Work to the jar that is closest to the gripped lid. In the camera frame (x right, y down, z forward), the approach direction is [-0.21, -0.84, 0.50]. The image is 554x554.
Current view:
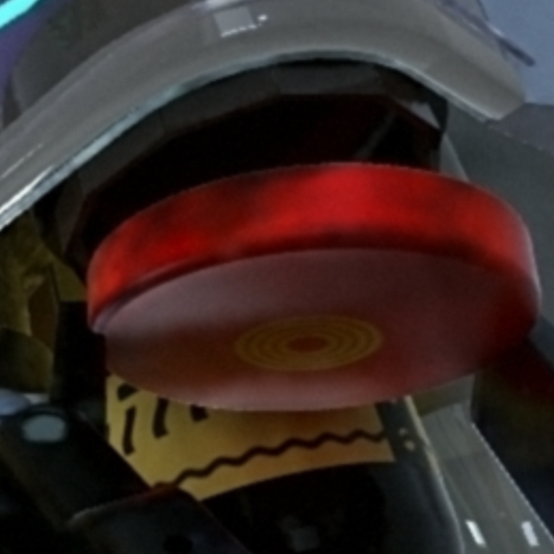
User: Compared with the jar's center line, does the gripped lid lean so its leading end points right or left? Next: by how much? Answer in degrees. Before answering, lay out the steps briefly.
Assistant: Leading end at [300, 276]
10 mm back along its center line: [306, 338]
If it were straight, that would be at [322, 335]
The difference has a component of 15.2 px left
At about 7.01 px/mm, that's 15.2 / 7.01 = 2.2 mm
Its tail end leans asin(2.2 / 10) = 13° that way, so its leading end points right
Answer: 13° right

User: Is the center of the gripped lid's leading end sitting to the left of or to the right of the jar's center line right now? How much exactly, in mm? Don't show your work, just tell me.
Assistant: 3.6 mm right

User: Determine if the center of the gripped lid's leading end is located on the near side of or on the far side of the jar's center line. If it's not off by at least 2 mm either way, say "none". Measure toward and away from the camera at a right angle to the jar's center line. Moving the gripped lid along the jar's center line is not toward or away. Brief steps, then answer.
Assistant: Leading end at [300, 276], jar at [254, 221]
Gap along the axis ≈ 7.6 mm
Pushed straight on, it lands at [285, 233]
Its miss has a component of 21.6 px to the far side
Scale that way ≈ 3.12 px/mm
Offset = 21.6 / 3.12 = 6.9 mm
Answer: far side
